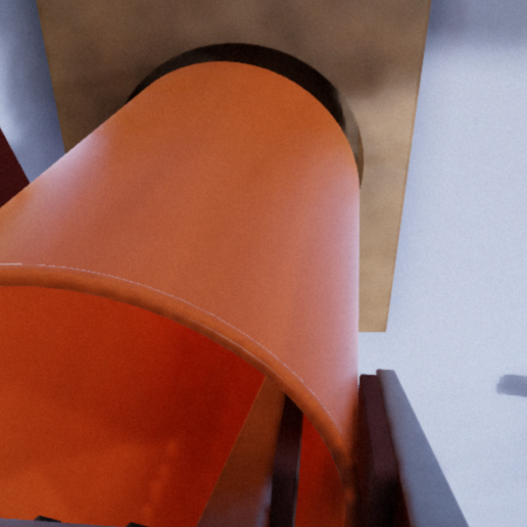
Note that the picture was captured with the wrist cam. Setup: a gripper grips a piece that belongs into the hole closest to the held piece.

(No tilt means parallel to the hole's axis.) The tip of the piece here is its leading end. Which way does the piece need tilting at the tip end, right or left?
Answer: Left
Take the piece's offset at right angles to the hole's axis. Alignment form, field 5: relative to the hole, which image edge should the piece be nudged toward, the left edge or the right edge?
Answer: Right edge
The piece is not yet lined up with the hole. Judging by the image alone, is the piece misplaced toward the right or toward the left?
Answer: Toward the left
